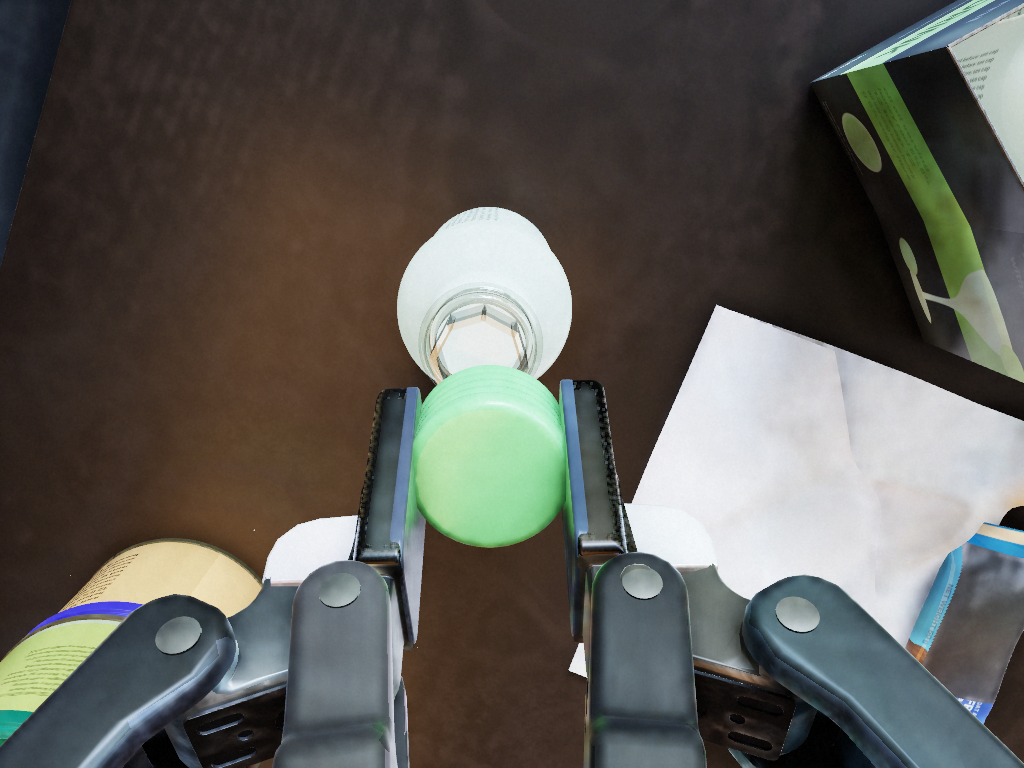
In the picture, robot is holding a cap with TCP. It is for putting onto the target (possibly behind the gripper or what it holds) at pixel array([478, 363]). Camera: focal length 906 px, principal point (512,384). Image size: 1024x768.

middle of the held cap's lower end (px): (490,433)
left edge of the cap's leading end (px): (415,433)
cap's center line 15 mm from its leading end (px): (489,470)
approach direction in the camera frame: [-0.01, -0.24, 0.97]

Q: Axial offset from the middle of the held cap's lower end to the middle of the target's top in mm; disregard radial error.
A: Hard to tell when looking along the axis: about 25 to 45 mm. A side view would help.
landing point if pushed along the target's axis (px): (492,385)

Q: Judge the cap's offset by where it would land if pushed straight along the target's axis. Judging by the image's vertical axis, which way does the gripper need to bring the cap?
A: Up

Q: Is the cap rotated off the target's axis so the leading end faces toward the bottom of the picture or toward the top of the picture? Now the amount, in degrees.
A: up, 6°
